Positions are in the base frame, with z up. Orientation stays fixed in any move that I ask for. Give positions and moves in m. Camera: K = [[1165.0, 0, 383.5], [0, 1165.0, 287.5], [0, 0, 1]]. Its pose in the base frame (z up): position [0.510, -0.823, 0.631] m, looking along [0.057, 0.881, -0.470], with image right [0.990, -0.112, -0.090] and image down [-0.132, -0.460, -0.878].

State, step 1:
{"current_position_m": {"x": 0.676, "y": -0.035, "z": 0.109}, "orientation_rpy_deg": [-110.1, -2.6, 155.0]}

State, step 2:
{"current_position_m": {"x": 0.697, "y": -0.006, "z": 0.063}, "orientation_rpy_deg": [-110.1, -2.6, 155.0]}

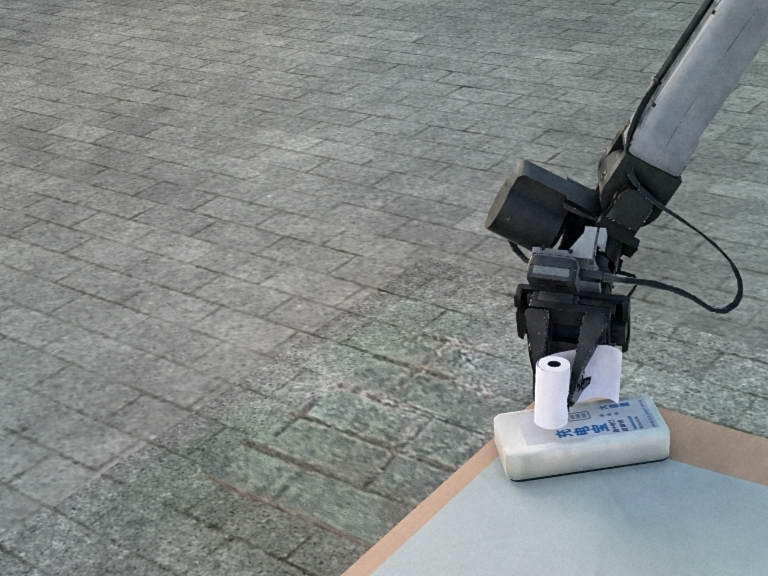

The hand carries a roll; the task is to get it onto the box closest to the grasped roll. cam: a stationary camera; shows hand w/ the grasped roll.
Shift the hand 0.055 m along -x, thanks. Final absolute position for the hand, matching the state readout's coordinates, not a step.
{"x": 0.642, "y": -0.006, "z": 0.063}
